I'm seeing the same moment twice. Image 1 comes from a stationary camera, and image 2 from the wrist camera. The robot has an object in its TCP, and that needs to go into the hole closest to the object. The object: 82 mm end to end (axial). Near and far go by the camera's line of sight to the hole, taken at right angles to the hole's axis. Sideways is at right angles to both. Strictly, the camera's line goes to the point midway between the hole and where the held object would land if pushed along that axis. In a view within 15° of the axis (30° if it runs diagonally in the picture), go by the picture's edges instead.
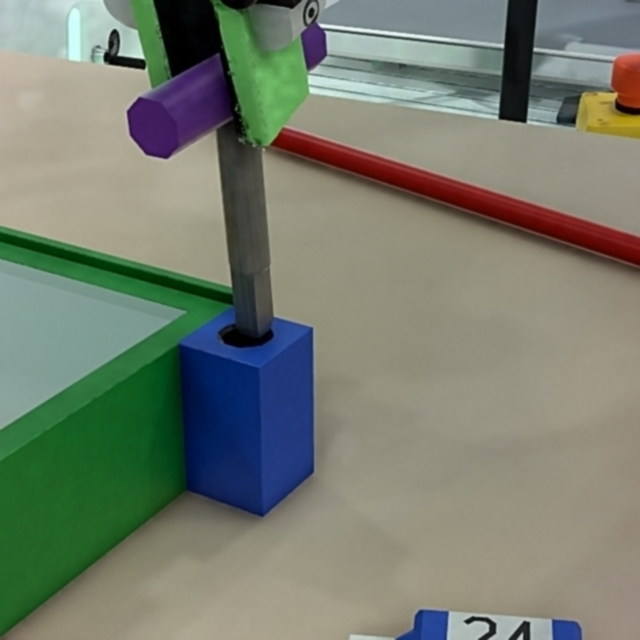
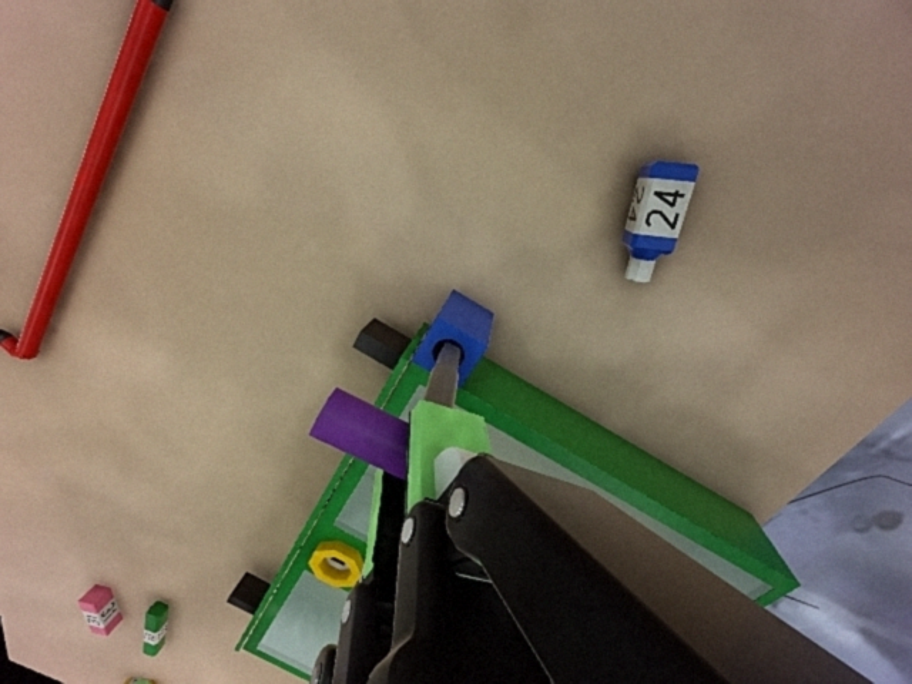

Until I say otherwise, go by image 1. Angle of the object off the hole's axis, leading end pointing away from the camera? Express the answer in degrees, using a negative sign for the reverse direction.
3

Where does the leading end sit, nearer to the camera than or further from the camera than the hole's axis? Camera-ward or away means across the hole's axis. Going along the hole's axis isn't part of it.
Nearer
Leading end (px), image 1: [255, 331]
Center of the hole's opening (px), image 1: [245, 334]
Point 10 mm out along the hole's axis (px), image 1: [244, 302]
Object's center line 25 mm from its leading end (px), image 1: [248, 252]
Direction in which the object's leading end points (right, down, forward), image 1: [0.05, 0.87, 0.50]
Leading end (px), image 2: [450, 349]
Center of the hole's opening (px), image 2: [448, 354]
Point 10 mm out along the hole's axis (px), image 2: [444, 363]
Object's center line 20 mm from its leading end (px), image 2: [445, 371]
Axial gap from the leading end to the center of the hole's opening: 1.5 mm
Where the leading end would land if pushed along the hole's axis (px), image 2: [450, 348]
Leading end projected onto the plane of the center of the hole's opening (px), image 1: [255, 336]

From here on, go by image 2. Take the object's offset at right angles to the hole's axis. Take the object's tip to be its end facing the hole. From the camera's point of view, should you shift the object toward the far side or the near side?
The far side

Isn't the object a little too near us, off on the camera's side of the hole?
Yes
